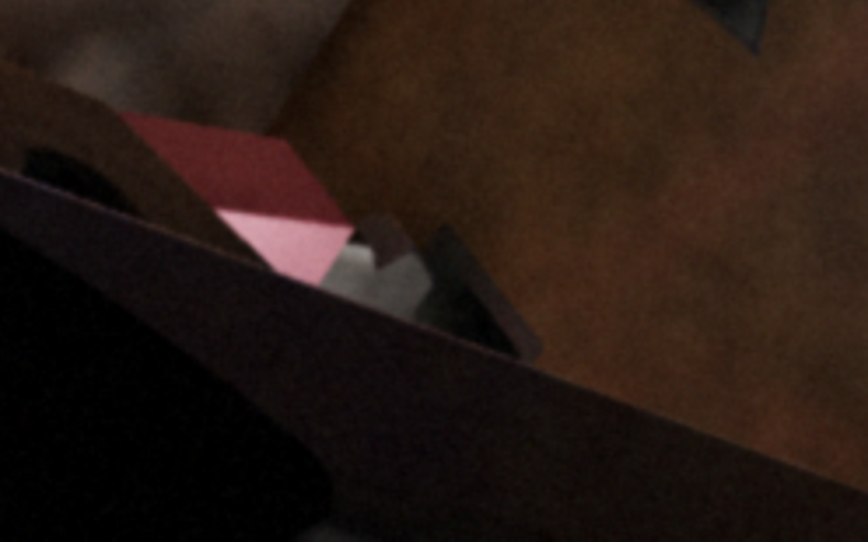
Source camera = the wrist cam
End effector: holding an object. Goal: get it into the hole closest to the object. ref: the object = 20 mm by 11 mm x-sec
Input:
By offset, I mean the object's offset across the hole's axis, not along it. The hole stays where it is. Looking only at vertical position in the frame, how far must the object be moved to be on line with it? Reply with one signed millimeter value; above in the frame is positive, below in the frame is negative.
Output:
-8 mm
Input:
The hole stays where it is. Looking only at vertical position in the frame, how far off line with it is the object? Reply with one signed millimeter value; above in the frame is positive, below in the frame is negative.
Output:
+8 mm
